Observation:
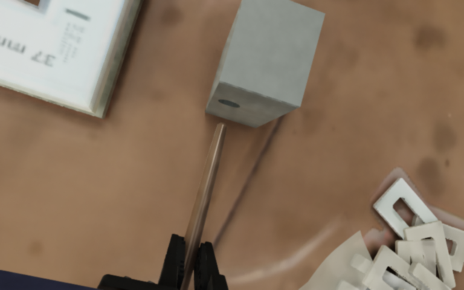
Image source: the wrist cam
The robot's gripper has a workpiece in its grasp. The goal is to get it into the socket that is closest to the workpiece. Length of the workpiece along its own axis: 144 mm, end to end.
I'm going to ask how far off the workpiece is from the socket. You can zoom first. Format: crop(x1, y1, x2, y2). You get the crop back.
crop(180, 60, 290, 170)
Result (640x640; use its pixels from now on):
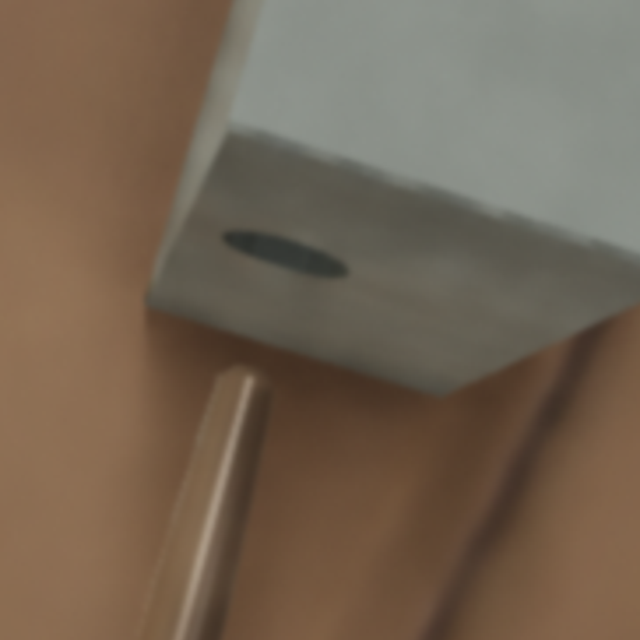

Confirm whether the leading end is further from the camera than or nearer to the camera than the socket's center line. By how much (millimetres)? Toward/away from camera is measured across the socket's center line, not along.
Nearer, 4.4 mm
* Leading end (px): (251, 369)
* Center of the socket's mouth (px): (287, 255)
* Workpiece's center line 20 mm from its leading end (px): (196, 576)
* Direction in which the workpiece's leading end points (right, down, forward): [0.25, -0.96, 0.09]

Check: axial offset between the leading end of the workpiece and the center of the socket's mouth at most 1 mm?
No
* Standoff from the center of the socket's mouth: 12.4 mm
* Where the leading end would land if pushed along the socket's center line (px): (287, 244)
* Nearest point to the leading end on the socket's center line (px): (252, 377)
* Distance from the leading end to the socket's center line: 4.4 mm
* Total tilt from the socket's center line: 1°
